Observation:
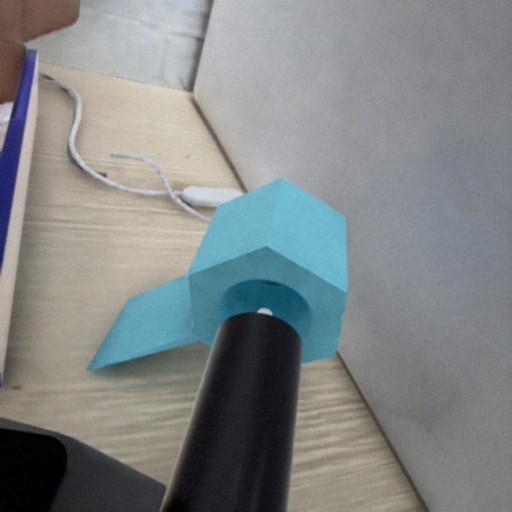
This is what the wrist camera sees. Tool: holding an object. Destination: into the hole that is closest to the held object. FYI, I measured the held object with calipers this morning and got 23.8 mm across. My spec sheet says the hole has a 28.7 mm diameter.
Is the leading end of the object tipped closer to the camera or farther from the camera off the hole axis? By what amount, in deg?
closer, 1°

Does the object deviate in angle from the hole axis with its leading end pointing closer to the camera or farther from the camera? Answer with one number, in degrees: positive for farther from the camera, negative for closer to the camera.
-1
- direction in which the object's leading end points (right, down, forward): [0.15, -0.59, 0.79]

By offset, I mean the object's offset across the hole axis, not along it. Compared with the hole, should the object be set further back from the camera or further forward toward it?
Further back
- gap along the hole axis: 0.0011 m
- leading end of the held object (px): [264, 313]
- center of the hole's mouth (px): [264, 317]
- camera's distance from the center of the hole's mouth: 13.1 cm
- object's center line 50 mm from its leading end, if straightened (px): [231, 484]
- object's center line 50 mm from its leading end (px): [230, 486]
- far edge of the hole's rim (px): [257, 349]
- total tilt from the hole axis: 1°
